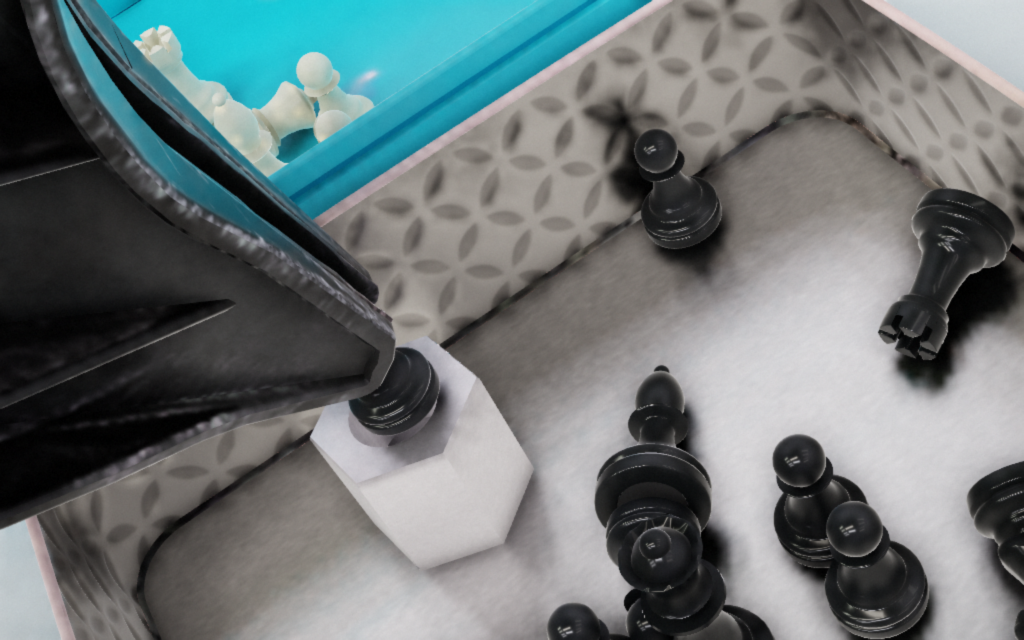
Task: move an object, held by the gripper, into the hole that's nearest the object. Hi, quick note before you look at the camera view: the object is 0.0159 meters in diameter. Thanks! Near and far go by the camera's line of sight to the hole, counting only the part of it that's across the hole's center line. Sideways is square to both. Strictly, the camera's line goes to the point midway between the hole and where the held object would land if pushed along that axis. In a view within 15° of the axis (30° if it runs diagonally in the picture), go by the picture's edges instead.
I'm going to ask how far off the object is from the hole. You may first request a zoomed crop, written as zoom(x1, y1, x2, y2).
zoom(310, 290, 530, 510)
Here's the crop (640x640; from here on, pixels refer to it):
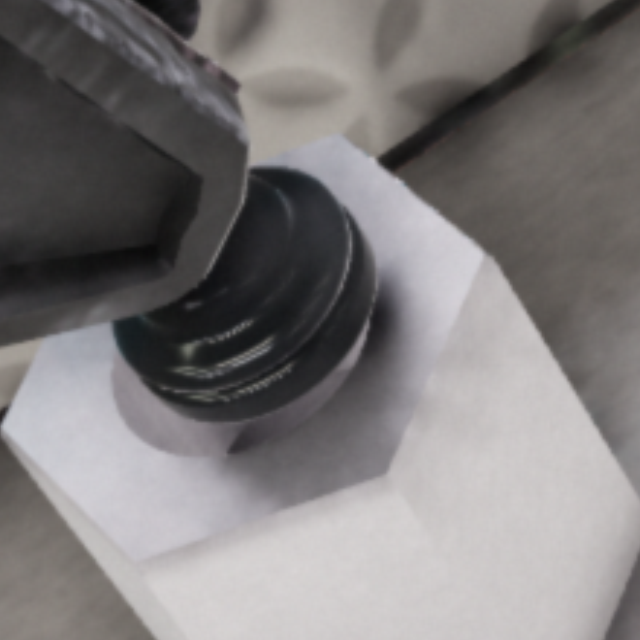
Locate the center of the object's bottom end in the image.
(262,316)
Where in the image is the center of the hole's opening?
(240,341)
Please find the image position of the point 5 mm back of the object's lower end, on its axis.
(222,269)
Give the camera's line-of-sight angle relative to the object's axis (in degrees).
47°
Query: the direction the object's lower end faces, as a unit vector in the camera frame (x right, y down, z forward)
[0.42, 0.59, 0.69]
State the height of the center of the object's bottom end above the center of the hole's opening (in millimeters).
1.6 mm
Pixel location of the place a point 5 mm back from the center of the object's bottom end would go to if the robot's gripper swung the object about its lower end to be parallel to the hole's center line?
(229,266)
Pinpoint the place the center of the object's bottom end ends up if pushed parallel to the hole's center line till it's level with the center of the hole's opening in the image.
(273,332)
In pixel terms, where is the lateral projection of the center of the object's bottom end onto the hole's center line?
(229,325)
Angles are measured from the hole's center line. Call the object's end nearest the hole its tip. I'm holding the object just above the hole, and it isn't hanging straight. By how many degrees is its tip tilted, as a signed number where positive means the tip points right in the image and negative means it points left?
4°
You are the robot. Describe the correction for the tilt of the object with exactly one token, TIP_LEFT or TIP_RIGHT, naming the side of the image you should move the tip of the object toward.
TIP_LEFT
